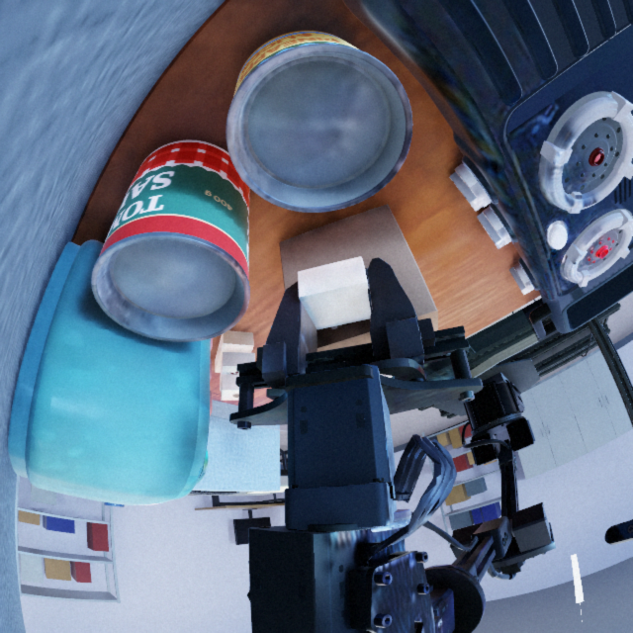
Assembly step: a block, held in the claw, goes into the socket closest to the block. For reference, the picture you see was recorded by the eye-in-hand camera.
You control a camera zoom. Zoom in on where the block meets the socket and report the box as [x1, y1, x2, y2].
[290, 210, 460, 380]
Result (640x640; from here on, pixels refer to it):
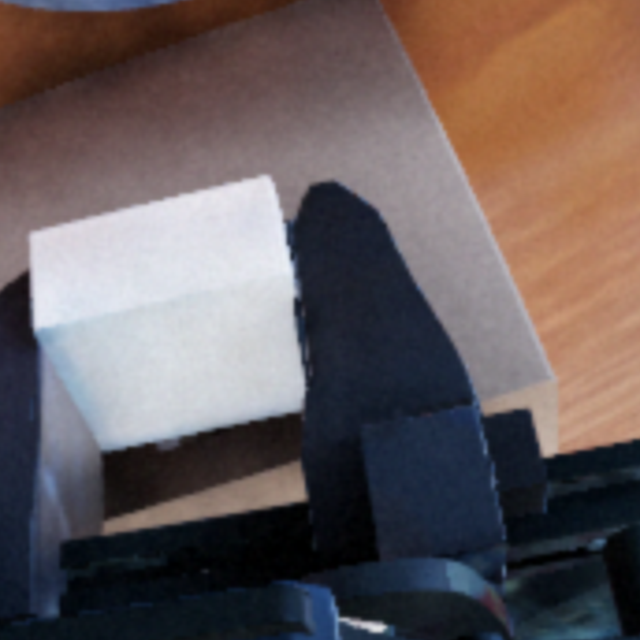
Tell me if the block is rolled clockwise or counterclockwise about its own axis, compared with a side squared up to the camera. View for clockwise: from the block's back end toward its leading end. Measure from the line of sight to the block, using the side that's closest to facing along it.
Clockwise
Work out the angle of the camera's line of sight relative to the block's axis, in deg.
35
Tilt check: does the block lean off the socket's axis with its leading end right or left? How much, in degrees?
3° left
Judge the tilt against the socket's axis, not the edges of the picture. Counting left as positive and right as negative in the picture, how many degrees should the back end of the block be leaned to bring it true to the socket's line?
3°
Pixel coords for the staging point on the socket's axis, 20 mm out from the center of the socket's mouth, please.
[219, 285]
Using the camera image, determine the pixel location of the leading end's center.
[206, 382]
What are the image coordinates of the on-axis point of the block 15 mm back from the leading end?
[181, 319]
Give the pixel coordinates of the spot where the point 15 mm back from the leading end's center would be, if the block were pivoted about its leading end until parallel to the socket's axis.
[175, 323]
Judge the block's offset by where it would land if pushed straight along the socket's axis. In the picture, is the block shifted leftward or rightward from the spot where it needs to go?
It's shifted leftward.
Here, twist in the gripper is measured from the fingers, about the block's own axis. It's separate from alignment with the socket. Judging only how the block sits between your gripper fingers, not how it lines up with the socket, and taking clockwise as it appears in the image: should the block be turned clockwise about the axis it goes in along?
Yes
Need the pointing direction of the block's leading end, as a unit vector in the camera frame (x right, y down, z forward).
[0.28, 0.52, 0.81]
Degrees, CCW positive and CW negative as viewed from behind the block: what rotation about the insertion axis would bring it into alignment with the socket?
5°
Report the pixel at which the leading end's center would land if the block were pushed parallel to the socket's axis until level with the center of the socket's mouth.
[210, 390]
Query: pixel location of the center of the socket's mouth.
[256, 368]
